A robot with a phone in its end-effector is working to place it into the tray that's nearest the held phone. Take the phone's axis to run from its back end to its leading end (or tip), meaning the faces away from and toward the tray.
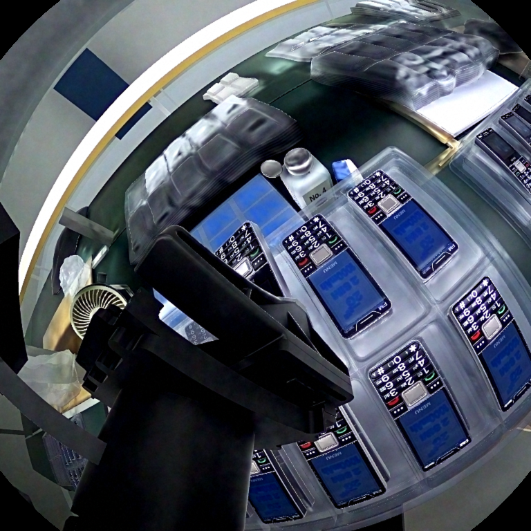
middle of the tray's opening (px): [274, 324]
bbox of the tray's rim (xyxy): [214, 241, 354, 411]
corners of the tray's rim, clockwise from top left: [214, 287], [274, 241], [354, 369], [273, 411]
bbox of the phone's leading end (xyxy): [224, 225, 315, 369]
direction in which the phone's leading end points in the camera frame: [0.62, 0.24, 0.75]
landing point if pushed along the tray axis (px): [275, 299]

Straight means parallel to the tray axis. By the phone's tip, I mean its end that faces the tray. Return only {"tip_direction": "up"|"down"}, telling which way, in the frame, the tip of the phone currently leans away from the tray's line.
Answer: {"tip_direction": "up"}

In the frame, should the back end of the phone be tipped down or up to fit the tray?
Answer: up

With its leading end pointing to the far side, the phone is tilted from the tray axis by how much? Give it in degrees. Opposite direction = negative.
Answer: -11

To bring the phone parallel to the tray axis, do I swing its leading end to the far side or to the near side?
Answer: far side

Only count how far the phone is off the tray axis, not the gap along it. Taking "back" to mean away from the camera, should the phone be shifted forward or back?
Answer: forward

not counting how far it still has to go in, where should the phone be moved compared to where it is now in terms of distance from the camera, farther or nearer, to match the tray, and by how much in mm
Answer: nearer, 6.5 mm

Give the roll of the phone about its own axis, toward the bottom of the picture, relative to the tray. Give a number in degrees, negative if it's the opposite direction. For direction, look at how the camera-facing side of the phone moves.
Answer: 4
